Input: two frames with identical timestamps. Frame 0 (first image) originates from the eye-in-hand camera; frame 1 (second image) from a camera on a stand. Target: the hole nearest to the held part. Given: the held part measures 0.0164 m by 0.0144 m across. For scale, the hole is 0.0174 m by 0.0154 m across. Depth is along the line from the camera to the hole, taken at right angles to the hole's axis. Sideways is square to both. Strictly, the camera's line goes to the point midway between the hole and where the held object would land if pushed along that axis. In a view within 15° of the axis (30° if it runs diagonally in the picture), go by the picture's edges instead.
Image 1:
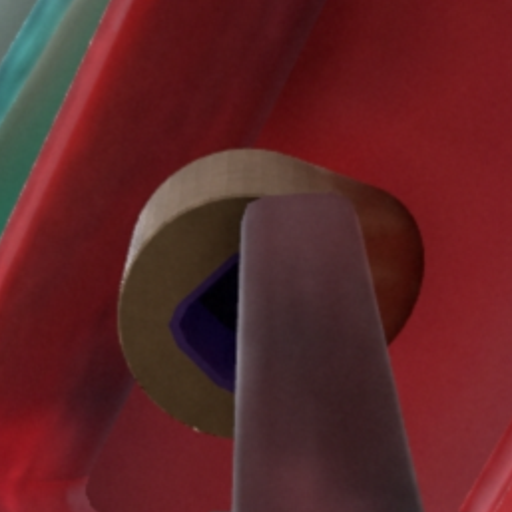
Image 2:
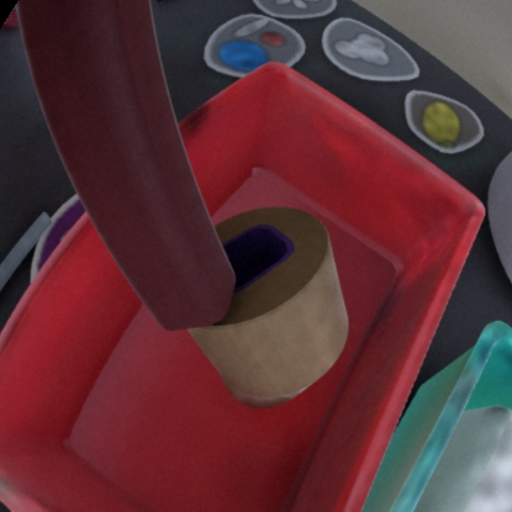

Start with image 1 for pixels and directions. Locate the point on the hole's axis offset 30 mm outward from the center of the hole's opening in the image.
(246, 401)
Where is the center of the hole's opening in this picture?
(247, 322)
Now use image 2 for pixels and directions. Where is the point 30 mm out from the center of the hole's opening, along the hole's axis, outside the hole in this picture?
(201, 124)
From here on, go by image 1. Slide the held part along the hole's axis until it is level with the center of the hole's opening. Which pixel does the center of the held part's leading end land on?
(300, 242)
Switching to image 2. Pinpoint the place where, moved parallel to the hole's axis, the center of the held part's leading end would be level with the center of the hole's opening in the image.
(198, 301)
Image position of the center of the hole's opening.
(245, 256)
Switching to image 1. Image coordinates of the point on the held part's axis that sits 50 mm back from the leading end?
(311, 363)
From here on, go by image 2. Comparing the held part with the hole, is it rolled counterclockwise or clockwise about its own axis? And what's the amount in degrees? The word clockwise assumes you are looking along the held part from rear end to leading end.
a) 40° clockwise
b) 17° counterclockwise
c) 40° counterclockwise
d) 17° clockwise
a
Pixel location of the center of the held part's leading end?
(197, 299)
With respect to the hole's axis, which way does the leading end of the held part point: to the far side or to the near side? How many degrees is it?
far side, 1°
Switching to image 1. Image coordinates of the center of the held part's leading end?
(300, 243)
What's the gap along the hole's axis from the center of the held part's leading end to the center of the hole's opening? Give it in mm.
0.7 mm
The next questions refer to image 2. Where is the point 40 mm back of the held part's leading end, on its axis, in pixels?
(108, 106)
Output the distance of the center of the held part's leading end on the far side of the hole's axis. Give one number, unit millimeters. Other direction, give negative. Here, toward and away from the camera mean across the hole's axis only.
-5.6
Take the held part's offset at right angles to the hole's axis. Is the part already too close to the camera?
Yes
